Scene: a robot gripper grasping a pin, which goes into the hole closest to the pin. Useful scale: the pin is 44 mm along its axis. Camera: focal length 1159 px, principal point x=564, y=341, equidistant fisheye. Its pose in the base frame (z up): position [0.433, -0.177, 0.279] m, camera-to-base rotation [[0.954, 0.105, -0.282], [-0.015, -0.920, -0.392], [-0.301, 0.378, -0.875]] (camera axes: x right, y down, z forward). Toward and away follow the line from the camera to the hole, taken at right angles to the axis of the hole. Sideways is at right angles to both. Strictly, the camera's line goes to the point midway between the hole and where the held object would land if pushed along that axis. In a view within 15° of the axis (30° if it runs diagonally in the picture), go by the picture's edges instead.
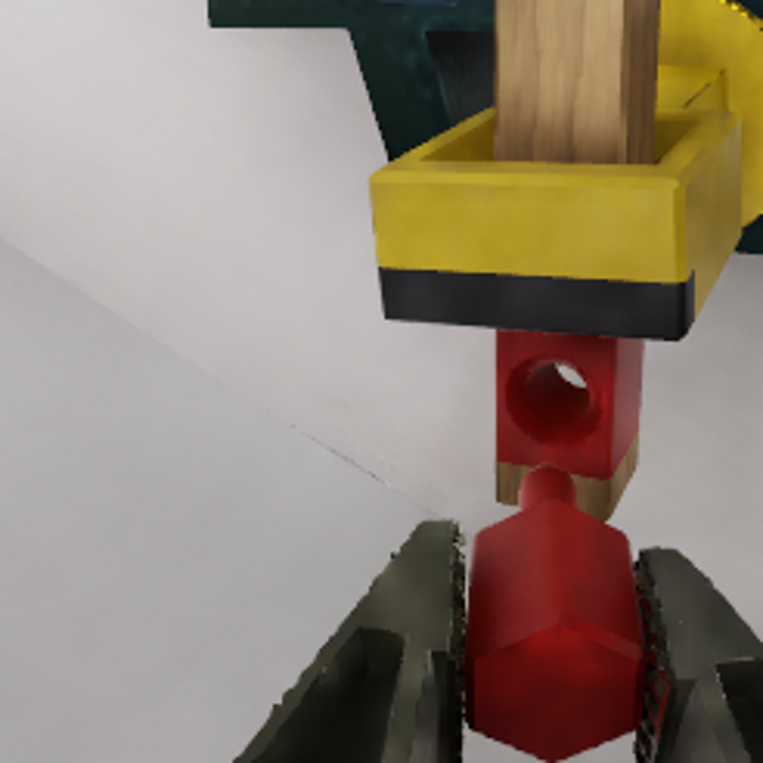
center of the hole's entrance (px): x=552, y=401
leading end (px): x=547, y=472
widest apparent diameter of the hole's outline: 91 px
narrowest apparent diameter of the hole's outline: 77 px
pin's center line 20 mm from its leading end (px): x=550, y=558
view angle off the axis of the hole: 32 degrees
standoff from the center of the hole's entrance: 3.4 mm
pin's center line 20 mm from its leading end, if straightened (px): x=491, y=556
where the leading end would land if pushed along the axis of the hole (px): x=555, y=459

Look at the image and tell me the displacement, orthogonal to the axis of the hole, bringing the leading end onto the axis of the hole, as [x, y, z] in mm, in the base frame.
[-0.3, 8.2, 0.0]

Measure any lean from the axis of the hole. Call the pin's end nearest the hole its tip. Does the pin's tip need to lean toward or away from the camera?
It needs to lean toward the camera.

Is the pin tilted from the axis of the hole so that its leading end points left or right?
left

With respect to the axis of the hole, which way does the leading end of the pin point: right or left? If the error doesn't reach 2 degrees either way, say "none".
left

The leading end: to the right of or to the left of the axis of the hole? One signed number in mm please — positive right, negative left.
4.6

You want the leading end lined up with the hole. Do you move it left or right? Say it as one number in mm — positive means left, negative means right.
4.6

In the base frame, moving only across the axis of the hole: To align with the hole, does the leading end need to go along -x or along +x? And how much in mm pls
-x, 0.3 mm

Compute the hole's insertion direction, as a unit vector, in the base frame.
[0.00, 0.00, -1.00]

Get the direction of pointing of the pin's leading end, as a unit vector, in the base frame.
[-0.33, -0.01, -0.94]

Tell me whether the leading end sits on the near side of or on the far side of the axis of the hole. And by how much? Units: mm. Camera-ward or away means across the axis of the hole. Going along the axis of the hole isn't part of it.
far side, 6.9 mm

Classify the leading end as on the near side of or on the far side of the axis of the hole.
far side

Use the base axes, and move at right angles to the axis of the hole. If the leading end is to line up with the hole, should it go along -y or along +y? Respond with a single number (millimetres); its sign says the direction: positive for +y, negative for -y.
8.2
